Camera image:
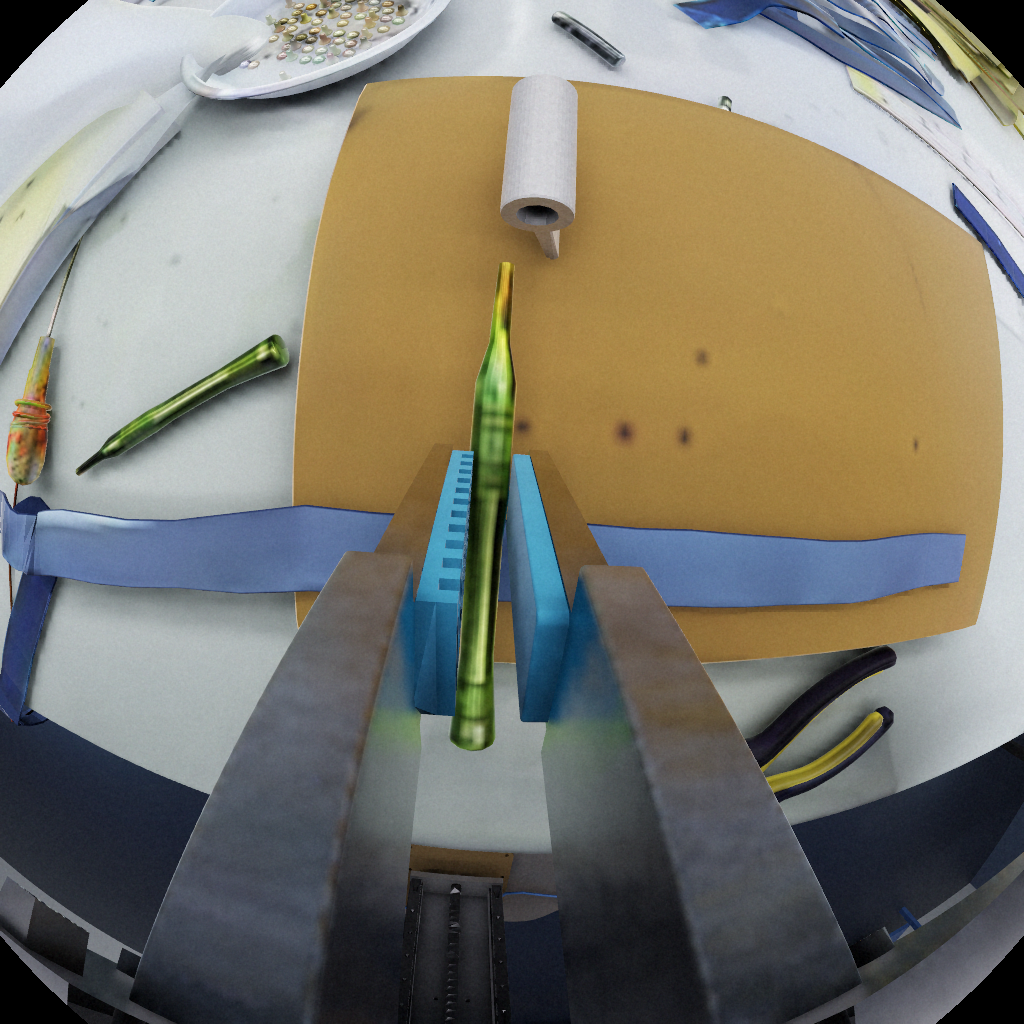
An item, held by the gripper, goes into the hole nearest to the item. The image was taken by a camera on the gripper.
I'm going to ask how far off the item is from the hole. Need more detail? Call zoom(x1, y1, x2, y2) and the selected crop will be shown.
zoom(380, 130, 640, 390)
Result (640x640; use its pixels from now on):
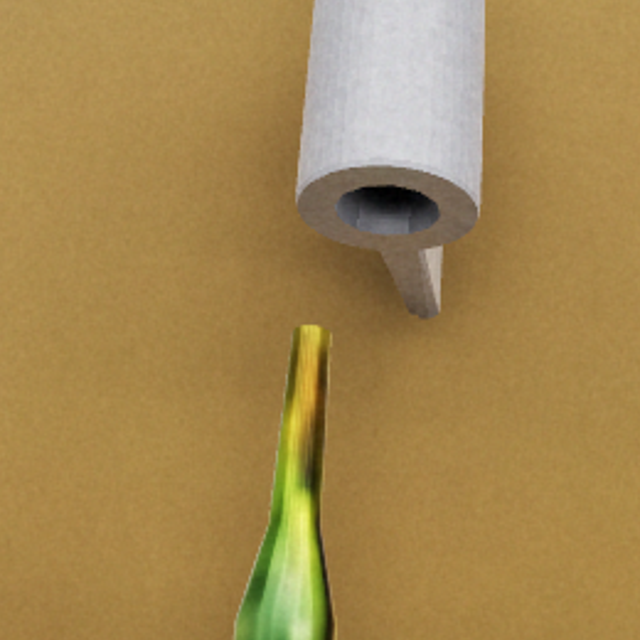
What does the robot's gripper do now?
Move the item 5.5 mm to the right. Then guide it straight in.
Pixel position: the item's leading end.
(312, 333)
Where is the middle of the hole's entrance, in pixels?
(387, 211)
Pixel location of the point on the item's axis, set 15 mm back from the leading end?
(296, 501)
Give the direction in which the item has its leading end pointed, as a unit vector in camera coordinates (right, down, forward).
[0.08, -0.99, -0.11]
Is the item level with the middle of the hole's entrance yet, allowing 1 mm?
No
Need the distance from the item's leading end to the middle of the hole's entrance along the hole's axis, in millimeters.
12.8
